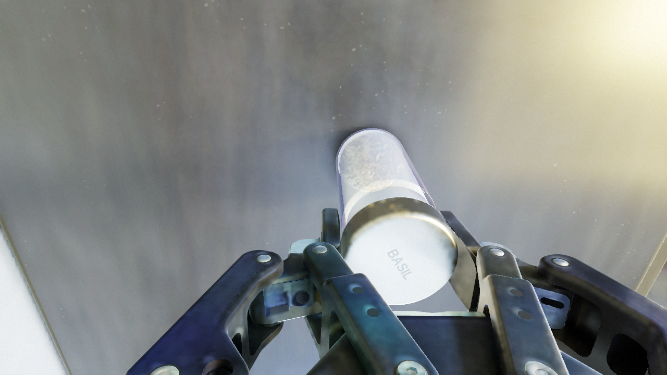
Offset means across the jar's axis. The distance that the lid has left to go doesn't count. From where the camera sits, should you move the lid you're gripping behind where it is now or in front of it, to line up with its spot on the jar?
Behind
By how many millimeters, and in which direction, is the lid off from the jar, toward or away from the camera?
1.1 mm toward the camera
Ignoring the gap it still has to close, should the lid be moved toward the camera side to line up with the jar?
No
